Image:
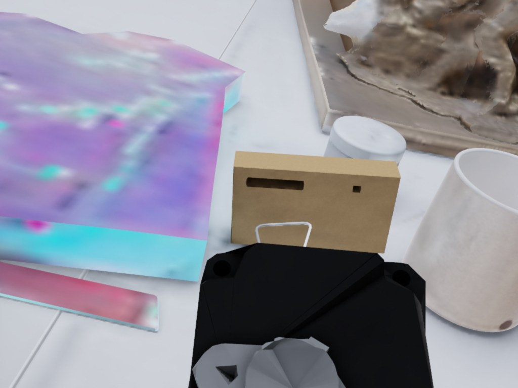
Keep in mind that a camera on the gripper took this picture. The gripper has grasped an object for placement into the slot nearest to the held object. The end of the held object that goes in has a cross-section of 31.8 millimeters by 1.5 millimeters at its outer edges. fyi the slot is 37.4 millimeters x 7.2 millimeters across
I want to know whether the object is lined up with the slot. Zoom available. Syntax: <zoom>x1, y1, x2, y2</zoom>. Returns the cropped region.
<zoom>200, 130, 350, 280</zoom>
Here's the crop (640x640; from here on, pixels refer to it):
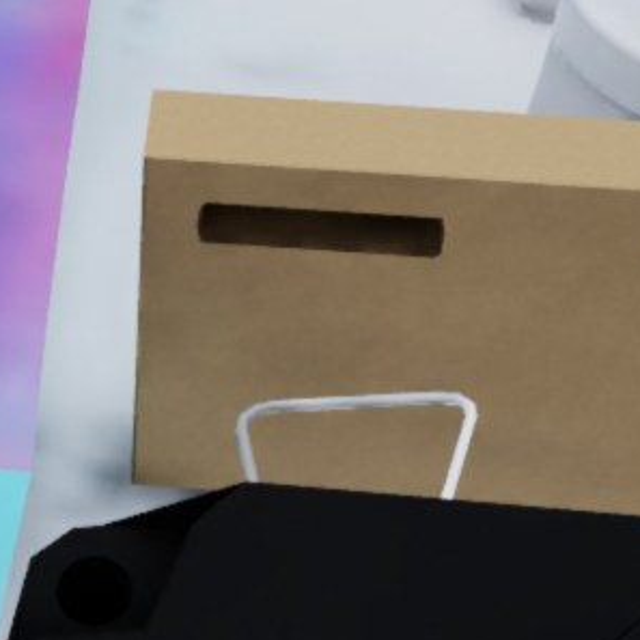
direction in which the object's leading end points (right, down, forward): [0.06, -0.51, 0.86]

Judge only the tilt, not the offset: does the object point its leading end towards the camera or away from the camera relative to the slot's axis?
away

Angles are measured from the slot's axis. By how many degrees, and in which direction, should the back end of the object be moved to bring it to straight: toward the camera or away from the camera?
2°, away from the camera
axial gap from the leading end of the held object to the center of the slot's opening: 51.0 mm
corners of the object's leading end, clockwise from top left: x=253, y=400, x=460, y=388, x=461, y=397, x=254, y=409

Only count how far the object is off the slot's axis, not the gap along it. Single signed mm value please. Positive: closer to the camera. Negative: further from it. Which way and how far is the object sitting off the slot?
5.7

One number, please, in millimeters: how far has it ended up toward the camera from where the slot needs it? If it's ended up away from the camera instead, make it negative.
+5.7 mm
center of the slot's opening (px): x=320, y=230
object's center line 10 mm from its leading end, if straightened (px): x=356, y=443
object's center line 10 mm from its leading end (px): x=355, y=441
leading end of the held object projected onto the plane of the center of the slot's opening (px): x=357, y=198
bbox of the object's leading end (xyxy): [253, 388, 461, 409]
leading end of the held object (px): x=356, y=398

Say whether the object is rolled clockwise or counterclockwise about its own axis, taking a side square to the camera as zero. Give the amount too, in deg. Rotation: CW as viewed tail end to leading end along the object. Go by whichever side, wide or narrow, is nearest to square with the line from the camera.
7° counterclockwise

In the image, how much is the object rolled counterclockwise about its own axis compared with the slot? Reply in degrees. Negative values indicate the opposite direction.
9
